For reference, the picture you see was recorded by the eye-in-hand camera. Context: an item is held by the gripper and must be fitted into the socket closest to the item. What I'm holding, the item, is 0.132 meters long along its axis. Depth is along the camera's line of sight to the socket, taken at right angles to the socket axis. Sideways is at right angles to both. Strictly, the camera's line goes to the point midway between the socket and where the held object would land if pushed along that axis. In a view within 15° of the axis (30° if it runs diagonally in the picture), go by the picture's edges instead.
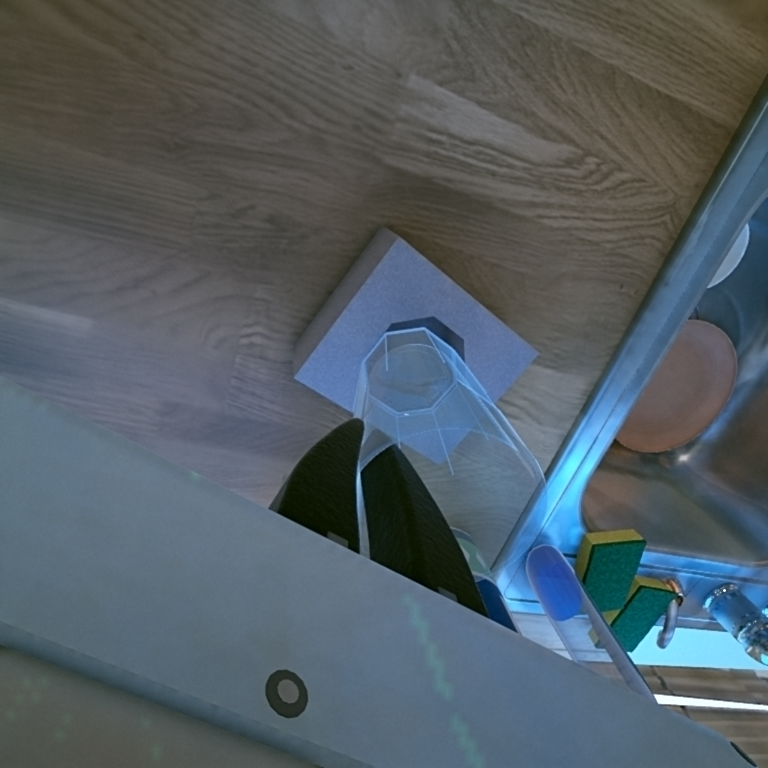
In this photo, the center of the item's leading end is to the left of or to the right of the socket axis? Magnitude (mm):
5.6 mm left

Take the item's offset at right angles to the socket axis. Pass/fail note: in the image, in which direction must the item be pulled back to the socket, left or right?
Right

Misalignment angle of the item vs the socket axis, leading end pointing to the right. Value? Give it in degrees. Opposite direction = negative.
7

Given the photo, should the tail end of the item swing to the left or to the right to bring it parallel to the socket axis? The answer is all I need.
right

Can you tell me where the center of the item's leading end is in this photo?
(409, 372)

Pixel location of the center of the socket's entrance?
(416, 367)

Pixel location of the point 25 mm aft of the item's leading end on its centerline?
(413, 389)

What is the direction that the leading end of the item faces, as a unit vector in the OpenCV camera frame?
[-0.05, -0.43, 0.90]

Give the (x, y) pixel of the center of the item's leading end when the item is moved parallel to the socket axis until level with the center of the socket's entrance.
(408, 369)

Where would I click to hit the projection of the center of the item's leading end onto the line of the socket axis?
(418, 369)
